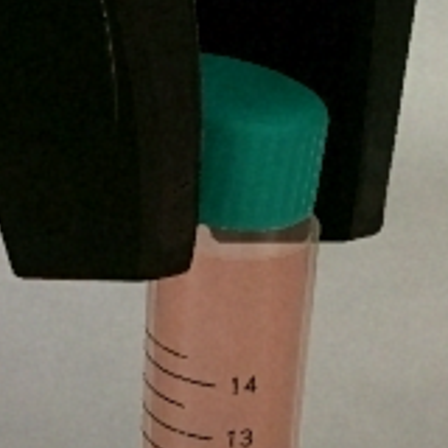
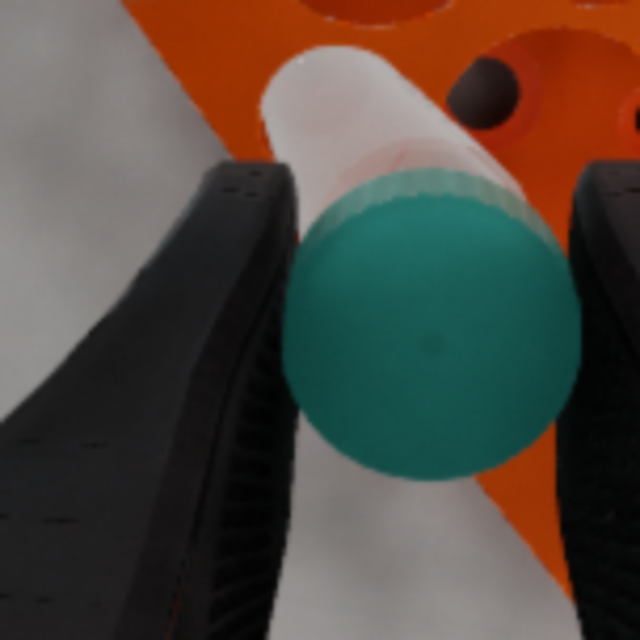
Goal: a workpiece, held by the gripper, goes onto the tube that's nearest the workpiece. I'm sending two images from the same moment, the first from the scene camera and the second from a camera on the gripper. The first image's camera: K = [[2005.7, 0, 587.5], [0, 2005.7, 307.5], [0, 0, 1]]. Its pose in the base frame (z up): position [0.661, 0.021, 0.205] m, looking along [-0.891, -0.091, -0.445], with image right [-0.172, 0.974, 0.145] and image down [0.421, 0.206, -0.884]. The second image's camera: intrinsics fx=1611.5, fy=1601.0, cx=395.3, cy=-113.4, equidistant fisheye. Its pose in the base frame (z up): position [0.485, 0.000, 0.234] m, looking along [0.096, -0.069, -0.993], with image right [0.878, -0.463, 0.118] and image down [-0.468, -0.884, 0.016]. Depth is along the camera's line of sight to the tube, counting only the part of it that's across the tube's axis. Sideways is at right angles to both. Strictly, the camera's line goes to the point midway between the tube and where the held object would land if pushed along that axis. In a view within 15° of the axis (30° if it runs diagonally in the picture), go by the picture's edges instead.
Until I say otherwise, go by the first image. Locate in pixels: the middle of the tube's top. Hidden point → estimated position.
[235, 221]
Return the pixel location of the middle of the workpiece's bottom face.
[209, 185]
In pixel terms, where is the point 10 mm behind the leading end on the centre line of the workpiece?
[228, 93]
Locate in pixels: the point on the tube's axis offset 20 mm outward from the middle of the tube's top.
[249, 31]
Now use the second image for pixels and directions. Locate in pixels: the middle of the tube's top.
[424, 249]
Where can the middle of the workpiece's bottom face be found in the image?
[429, 309]
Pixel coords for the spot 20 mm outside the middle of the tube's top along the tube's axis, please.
[468, 325]
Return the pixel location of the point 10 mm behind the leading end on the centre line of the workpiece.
[431, 342]
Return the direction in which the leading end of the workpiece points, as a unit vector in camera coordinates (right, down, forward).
[0.00, 0.04, 1.00]
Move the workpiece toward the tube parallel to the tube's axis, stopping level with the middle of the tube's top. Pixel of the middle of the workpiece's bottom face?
[424, 301]
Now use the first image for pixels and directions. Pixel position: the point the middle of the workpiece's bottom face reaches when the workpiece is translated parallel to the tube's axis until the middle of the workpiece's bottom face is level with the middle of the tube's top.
[207, 207]
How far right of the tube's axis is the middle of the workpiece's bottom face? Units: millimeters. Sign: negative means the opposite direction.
-3
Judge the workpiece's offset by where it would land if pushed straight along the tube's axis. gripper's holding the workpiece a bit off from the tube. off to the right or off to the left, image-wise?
to the left
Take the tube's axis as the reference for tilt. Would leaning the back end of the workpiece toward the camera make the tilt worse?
No
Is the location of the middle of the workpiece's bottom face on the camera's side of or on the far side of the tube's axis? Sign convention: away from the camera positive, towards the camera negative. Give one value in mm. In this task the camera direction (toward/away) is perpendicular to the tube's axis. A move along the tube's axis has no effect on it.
3
